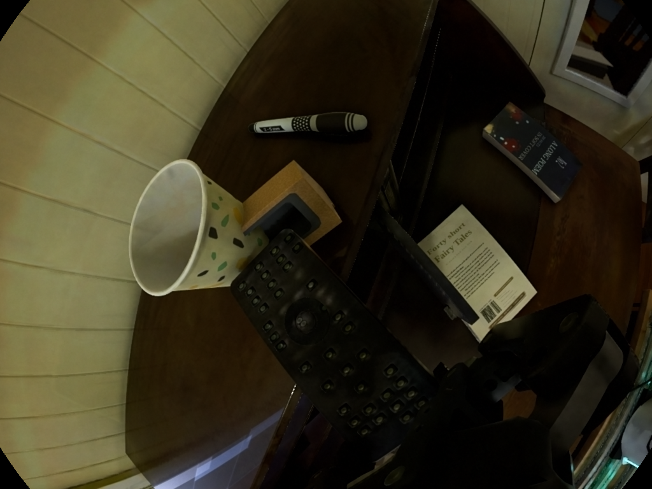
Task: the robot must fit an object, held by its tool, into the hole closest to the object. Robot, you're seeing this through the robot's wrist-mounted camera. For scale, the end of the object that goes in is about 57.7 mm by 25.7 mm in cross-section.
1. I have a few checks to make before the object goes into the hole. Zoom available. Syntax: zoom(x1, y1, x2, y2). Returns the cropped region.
zoom(100, 89, 500, 489)
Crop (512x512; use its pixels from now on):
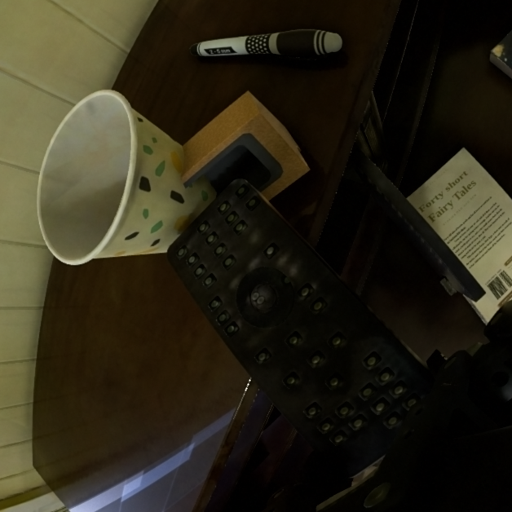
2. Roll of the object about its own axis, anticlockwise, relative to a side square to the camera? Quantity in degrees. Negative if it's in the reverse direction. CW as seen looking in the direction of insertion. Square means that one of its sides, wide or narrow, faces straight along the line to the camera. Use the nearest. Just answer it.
+13.8
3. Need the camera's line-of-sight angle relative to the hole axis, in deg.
38.6 degrees
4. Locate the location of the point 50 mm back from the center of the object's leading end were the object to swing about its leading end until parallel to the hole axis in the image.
(225,297)
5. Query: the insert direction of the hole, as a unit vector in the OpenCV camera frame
[-0.29, -0.62, 0.73]
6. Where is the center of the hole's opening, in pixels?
(215,194)
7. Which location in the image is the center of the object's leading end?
(210,219)
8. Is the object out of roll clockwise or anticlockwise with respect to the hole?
clockwise
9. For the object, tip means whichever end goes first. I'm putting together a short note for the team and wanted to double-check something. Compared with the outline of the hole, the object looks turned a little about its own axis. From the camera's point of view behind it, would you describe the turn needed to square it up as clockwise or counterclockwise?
Counterclockwise
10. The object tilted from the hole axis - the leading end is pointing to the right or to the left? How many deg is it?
left, 22.9 degrees
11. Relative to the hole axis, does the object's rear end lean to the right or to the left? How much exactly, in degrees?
right, 22.9 degrees
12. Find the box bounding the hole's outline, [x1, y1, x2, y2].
[158, 142, 274, 237]
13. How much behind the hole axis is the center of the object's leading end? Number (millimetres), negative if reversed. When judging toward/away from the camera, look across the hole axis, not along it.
+4.8
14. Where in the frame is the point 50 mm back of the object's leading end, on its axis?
(267,291)
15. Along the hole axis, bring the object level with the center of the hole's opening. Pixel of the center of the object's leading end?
(207,202)
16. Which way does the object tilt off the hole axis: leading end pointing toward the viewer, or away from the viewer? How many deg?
toward, 12.7 degrees
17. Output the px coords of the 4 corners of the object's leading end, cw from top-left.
(236,175), (254,191), (189,257), (164,250)
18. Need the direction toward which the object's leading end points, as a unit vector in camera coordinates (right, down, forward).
[-0.63, -0.64, 0.44]
